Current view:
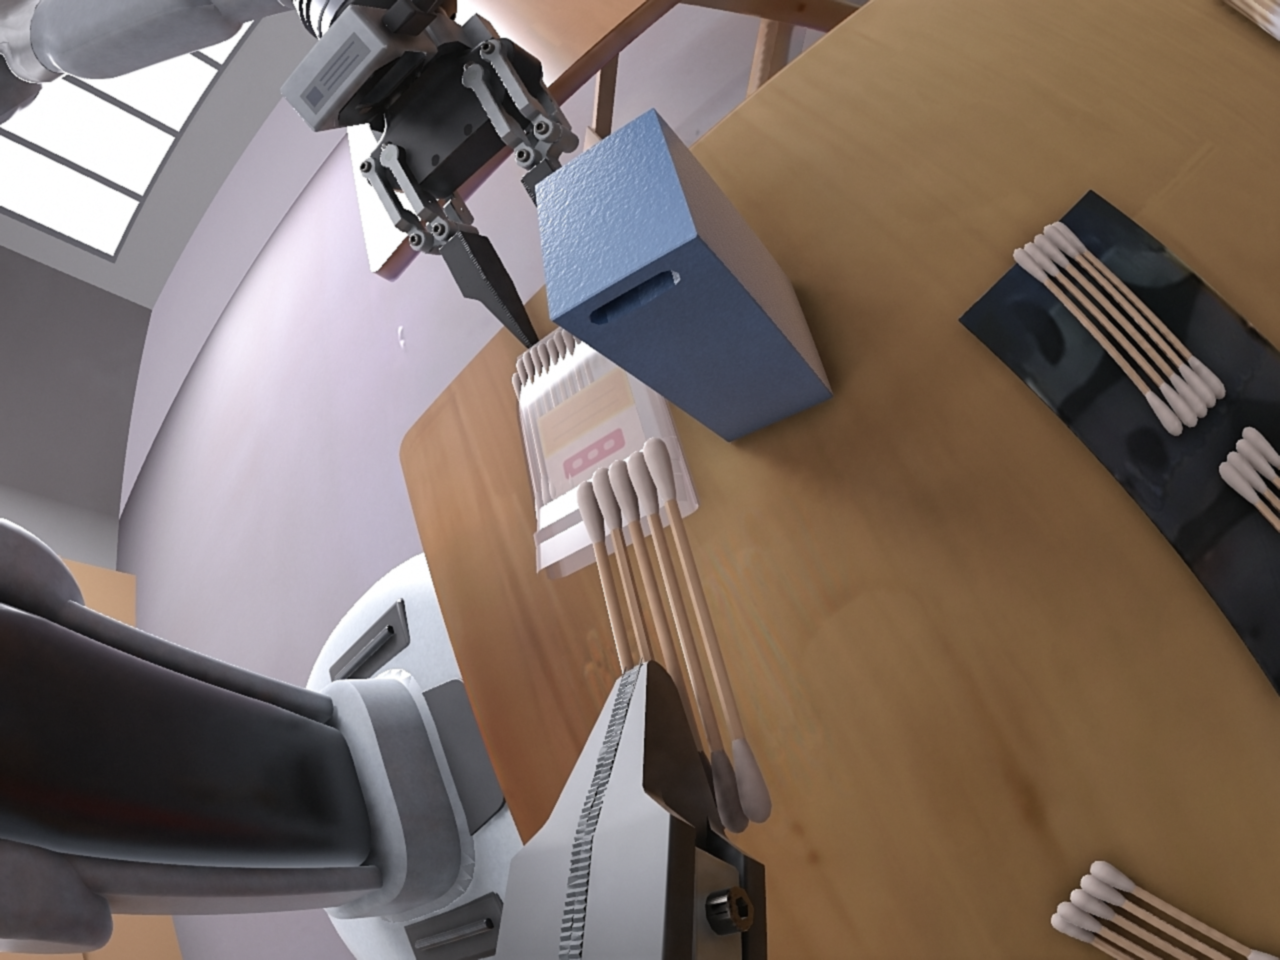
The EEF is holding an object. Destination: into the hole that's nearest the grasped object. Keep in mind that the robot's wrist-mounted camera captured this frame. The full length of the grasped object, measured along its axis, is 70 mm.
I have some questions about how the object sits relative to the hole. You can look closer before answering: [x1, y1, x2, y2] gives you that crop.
[270, 210, 920, 860]
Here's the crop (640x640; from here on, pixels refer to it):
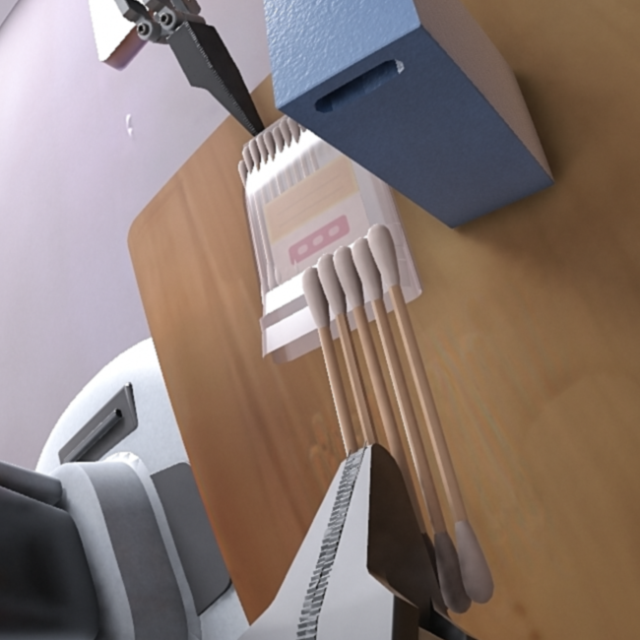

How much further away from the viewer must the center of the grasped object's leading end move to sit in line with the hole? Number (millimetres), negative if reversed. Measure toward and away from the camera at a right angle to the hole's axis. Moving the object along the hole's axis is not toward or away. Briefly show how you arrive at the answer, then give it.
Leading end at (343, 245), hole at (358, 87)
Gap along the axis ≈ 32.0 mm
Pushed straight in, it lands at (321, 115)
Its miss has a component of 19.8 px away from the viewer
Scale that way ≈ 2.91 px/mm
Offset = 19.8 / 2.91 = 6.8 mm
Answer: -6.8

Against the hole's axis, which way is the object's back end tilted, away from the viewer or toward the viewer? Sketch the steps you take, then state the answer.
If it were straight, the object would be seen about 64° from end-on
It's seen about 59° from end-on
Its back end leans 64 - 59 = 5° toward the viewer, so its leading end points away from the viewer
Answer: toward

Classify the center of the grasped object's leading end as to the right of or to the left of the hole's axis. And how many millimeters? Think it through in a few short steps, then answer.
Leading end at (343, 245), hole at (358, 87)
Gap along the axis ≈ 32.0 mm
Pushed straight in, it lands at (321, 115)
Its miss has a component of 42.2 px to the left
Scale that way ≈ 4.7 px/mm
Offset = 42.2 / 4.7 = 9.0 mm
Answer: 9.0 mm left

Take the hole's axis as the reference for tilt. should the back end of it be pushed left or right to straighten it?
left
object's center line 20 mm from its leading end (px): (367, 338)
